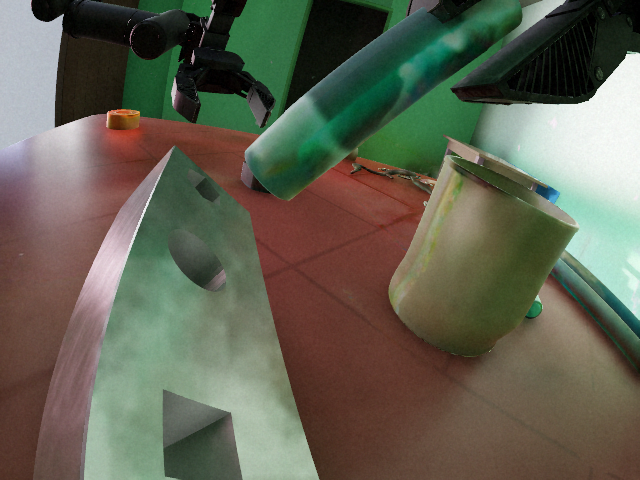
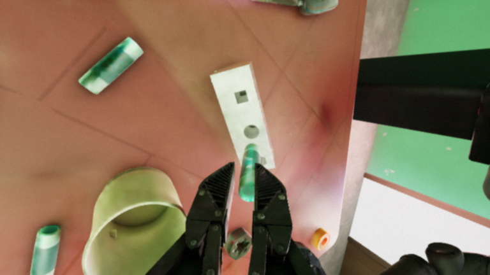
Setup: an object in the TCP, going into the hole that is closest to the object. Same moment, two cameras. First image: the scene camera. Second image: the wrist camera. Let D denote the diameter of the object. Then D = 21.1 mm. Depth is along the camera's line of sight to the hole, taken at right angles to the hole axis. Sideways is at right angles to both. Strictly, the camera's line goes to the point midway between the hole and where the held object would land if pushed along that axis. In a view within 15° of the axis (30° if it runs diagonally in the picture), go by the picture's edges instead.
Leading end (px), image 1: (267,176)
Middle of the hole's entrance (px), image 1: (198,259)
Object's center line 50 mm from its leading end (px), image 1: (400,67)
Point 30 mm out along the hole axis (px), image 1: (276,188)
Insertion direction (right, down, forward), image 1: [-0.77, 0.62, 0.15]
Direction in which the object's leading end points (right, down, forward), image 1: [-0.76, 0.59, 0.28]
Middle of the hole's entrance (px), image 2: (251,132)
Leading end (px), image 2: (252,150)
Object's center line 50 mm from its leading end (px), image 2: (251,168)
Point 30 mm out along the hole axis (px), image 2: (250,142)
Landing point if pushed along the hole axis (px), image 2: (253,140)
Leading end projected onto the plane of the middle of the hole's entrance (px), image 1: (201,236)

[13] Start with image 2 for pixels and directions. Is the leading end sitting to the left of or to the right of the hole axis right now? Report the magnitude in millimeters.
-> Right, 3.5 mm

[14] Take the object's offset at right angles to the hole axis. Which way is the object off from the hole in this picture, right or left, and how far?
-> Right, 3.5 mm

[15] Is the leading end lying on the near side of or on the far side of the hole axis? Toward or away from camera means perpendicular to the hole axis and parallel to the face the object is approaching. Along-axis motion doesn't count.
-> Far side

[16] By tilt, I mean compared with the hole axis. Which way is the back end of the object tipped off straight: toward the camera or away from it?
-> The back end is tipped toward the camera.

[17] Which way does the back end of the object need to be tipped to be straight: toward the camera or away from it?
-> The back end needs to be tipped away from the camera.

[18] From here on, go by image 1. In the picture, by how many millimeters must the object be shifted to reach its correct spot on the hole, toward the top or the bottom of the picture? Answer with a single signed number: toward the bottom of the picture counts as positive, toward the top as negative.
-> +4.1 mm

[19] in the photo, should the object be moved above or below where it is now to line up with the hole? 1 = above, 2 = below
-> 2
